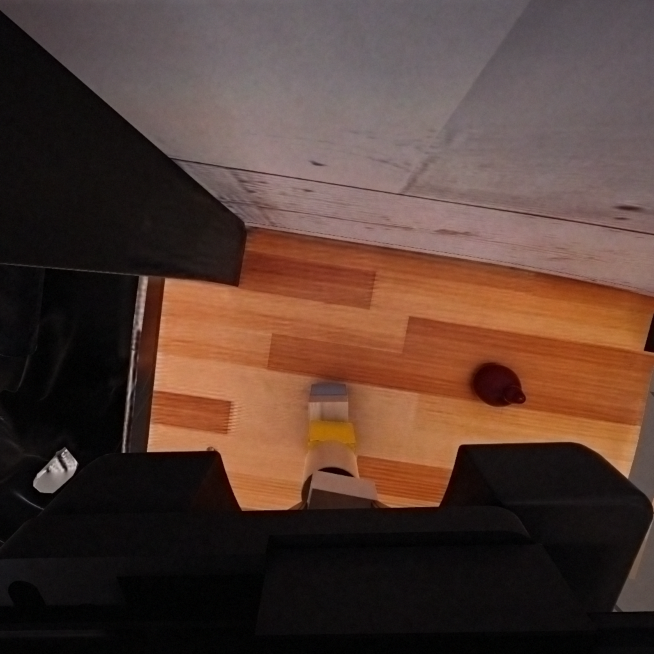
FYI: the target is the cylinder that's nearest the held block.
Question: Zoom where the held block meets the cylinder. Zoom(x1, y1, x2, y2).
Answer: zoom(260, 450, 380, 570)
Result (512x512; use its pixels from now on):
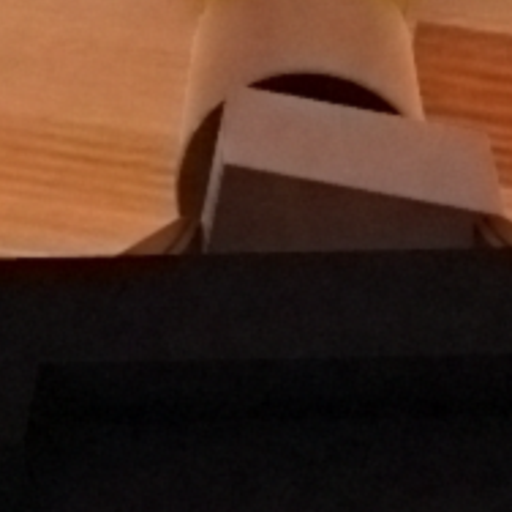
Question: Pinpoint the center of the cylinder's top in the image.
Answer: [304, 194]
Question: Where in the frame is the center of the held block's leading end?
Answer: [333, 226]
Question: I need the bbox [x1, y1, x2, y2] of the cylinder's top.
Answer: [173, 70, 434, 315]
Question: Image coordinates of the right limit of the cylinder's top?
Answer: [436, 190]
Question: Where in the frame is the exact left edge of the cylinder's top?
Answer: [172, 197]
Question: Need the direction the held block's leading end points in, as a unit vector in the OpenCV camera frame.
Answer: [0.01, -0.11, 0.99]
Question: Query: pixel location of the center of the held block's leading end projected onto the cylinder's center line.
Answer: [304, 222]
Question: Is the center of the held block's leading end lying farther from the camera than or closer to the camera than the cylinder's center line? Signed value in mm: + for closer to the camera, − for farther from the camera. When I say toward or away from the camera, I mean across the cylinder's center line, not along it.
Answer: -0.5
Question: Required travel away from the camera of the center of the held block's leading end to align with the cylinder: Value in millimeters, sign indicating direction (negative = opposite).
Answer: -0.5
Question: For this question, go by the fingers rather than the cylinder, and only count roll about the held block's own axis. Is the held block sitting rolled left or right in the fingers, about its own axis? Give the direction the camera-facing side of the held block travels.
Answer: right
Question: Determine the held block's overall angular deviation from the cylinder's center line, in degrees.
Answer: 0
